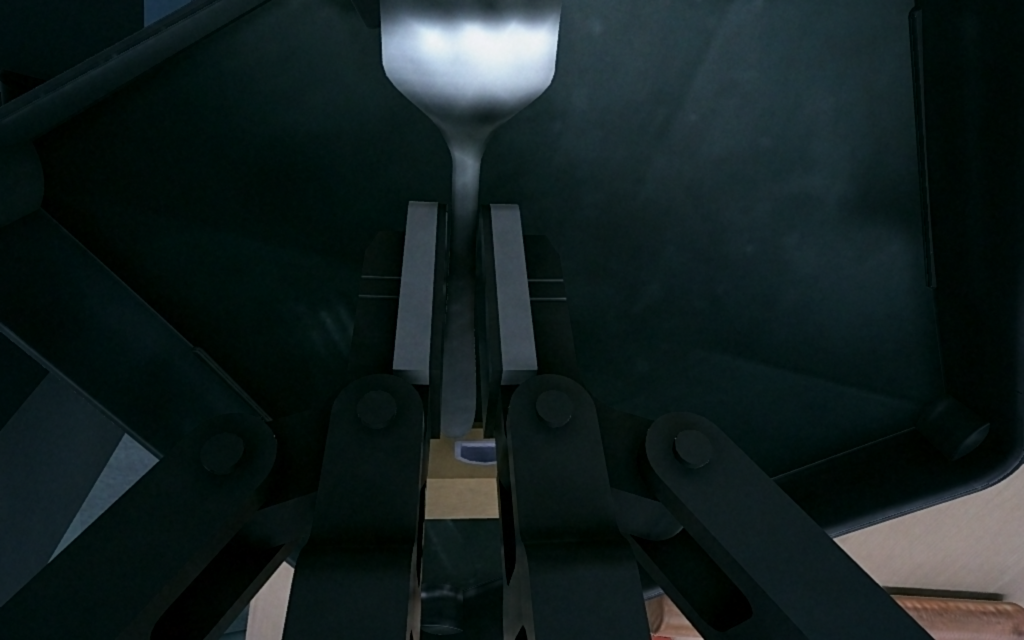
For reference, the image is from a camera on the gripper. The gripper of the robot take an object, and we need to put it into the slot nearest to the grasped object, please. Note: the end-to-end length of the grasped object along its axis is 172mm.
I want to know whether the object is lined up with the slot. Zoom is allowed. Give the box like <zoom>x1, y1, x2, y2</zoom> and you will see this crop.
<zoom>370, 350, 540, 520</zoom>
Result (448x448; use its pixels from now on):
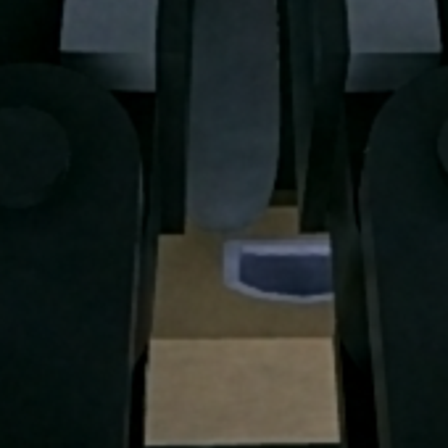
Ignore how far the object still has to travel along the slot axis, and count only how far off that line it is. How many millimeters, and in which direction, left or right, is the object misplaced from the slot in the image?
10 mm, left
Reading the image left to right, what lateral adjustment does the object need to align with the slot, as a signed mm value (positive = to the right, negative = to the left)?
+10 mm
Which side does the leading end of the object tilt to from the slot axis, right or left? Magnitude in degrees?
Right, 1 deg
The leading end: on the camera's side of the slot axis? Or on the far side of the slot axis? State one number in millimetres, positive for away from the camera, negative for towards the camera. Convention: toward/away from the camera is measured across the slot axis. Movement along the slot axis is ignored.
3
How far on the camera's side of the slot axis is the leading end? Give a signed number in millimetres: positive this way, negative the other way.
-3
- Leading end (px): (224, 225)
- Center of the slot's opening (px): (301, 271)
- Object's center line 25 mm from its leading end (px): (229, 127)
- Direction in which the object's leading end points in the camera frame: [-0.10, 0.57, 0.82]
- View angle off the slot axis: 22 deg
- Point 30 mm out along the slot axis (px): (324, 160)
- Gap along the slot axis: 4 mm
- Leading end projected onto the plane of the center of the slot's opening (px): (223, 238)
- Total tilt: 1 deg
